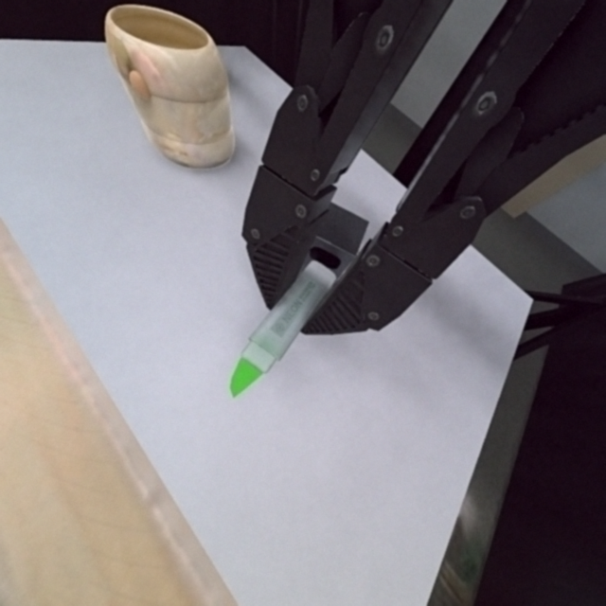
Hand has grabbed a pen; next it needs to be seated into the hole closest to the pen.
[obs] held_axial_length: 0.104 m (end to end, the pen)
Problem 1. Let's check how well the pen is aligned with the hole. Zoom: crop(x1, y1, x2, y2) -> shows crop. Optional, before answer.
crop(220, 200, 410, 390)
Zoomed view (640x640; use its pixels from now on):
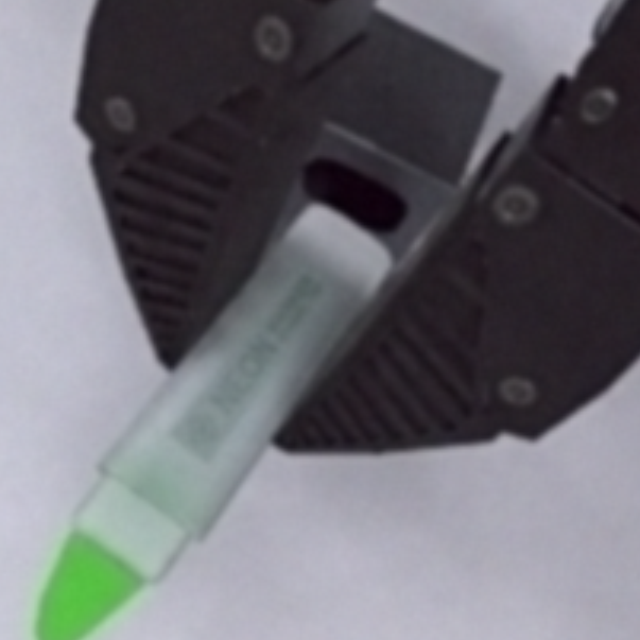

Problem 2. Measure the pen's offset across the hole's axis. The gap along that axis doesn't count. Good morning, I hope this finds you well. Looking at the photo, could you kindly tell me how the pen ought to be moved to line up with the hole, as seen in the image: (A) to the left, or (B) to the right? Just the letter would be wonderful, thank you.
A

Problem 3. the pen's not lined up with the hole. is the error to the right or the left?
to the right

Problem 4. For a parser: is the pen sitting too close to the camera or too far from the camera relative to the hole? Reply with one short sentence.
It is too far from the camera.

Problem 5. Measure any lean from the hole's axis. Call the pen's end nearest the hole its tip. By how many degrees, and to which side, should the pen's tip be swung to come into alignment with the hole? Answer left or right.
9 degrees, left
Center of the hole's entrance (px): (353, 197)
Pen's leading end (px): (348, 238)
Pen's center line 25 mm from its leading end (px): (292, 313)
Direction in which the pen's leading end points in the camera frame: [0.54, -0.73, 0.41]
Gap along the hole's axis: 6.8 mm
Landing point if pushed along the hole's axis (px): (358, 217)
